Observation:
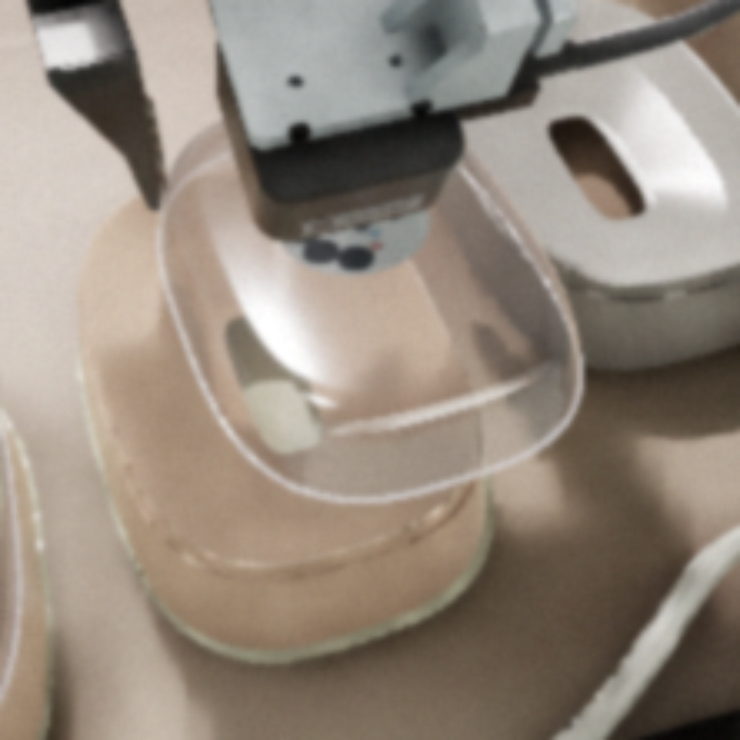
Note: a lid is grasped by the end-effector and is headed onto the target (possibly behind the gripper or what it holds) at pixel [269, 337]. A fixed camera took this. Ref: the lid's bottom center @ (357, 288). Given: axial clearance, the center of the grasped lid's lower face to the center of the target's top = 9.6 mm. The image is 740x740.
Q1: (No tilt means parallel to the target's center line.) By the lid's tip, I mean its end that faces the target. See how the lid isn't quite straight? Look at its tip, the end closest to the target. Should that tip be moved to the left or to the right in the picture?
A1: Left

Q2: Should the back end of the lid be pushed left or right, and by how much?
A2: Right, 2°

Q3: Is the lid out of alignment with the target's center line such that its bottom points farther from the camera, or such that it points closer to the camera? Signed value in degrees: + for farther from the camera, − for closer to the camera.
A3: -4

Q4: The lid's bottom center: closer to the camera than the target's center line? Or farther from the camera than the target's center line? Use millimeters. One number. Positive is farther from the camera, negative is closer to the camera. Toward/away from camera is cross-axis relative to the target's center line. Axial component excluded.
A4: 7
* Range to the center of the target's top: 35.2 cm
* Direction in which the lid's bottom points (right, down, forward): [0.03, 0.75, 0.66]
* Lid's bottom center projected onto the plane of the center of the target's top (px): (357, 312)
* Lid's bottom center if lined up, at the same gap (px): (268, 312)
